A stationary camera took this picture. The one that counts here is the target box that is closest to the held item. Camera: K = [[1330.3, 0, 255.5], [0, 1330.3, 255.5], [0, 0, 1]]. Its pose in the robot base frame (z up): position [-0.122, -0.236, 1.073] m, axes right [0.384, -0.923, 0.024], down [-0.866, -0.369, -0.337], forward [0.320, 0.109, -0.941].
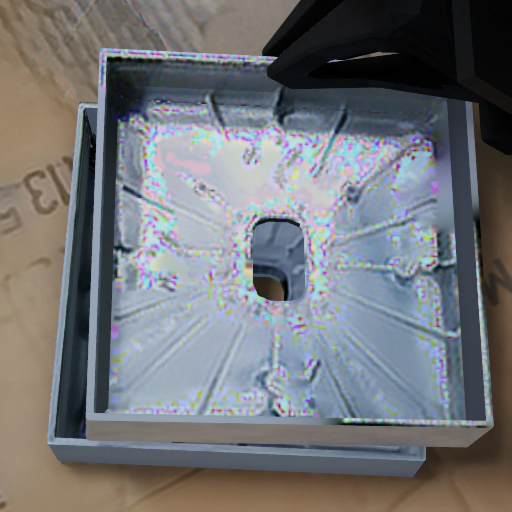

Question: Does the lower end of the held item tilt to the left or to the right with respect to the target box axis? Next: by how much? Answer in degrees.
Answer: left, 5°
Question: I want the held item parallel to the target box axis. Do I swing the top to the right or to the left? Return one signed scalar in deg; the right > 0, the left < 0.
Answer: -5
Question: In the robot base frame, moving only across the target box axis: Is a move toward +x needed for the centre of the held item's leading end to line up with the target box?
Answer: no
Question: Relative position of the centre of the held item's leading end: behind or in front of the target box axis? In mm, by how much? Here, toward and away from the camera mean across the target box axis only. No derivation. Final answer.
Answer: behind, 2.3 mm
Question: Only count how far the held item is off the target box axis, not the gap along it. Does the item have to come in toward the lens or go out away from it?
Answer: in
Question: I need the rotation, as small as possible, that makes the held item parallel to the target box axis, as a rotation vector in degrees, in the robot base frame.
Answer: [-4, -2, 0]
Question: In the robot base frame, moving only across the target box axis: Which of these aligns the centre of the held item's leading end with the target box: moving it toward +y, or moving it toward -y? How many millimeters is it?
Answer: +y, 10.4 mm
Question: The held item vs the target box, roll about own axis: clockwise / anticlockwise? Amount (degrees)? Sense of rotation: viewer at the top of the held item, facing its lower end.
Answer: anticlockwise, 3°
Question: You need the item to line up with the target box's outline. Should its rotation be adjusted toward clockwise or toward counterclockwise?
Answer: It should be adjusted toward clockwise.
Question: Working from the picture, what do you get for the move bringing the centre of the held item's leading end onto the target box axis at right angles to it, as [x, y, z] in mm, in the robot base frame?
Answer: [-5.8, 10.4, 0.0]
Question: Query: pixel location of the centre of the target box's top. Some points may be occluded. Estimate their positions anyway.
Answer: (244, 273)
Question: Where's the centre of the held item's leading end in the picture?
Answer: (278, 262)
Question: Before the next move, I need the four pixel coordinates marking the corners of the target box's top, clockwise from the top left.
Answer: (78, 100), (426, 116), (427, 462), (45, 445)
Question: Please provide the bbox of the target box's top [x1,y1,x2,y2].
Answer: [45, 100, 427, 462]
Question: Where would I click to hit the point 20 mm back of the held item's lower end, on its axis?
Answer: (285, 243)
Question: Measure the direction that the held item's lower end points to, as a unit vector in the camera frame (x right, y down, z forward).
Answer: [-0.10, 0.34, 0.94]
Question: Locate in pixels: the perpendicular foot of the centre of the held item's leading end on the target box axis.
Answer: (245, 265)
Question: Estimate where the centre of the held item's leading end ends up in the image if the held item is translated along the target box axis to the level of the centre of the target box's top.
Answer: (277, 270)
